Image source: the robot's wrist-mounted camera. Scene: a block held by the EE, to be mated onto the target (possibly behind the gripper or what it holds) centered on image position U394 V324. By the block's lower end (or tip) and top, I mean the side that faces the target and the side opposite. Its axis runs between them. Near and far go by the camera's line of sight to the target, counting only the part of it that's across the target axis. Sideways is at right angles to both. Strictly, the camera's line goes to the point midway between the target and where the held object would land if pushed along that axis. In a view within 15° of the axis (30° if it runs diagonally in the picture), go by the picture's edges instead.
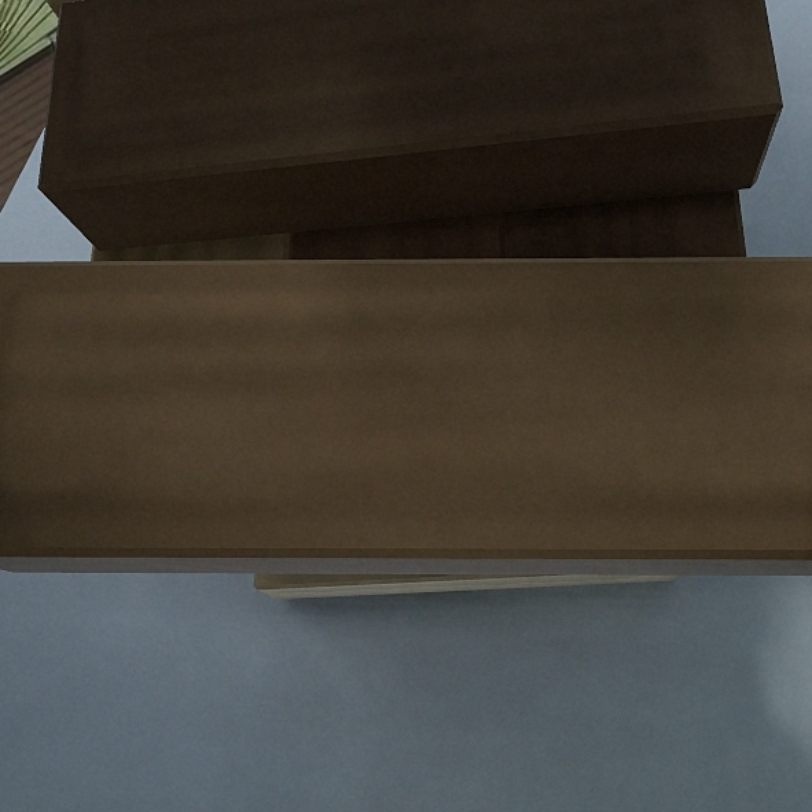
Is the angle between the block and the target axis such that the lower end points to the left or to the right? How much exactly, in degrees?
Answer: 7° left

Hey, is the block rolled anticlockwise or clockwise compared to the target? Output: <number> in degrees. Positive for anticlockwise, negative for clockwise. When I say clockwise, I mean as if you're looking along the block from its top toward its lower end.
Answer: -1

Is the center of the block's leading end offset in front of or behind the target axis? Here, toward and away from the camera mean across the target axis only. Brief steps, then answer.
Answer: Lower end at (416, 441), target at (394, 324)
Gap along the axis ≈ 7.9 mm
Pushed straight on, it lands at (428, 465)
Its miss has a component of 141.5 px toward the viewer
Scale that way ≈ 9.98 px/mm
Offset = 141.5 / 9.98 = 14.2 mm
So: In front

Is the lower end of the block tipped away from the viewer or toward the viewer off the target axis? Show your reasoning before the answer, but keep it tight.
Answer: Lower end at (416, 441)
10 mm back along its center line: (418, 411)
If it were straight, that would be at (397, 404)
The difference has a component of 14.2 px toward the viewer
At about 12.76 px/mm, that's 14.2 / 12.76 = 1.1 mm
Its top leans asin(1.1 / 10) = 6° that way, so its lower end points away from the viewer
So: Away

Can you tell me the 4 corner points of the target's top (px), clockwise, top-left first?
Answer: (286, 231), (506, 211), (517, 430), (278, 442)

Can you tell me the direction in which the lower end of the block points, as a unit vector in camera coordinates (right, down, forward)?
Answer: [0.03, 0.27, 0.96]
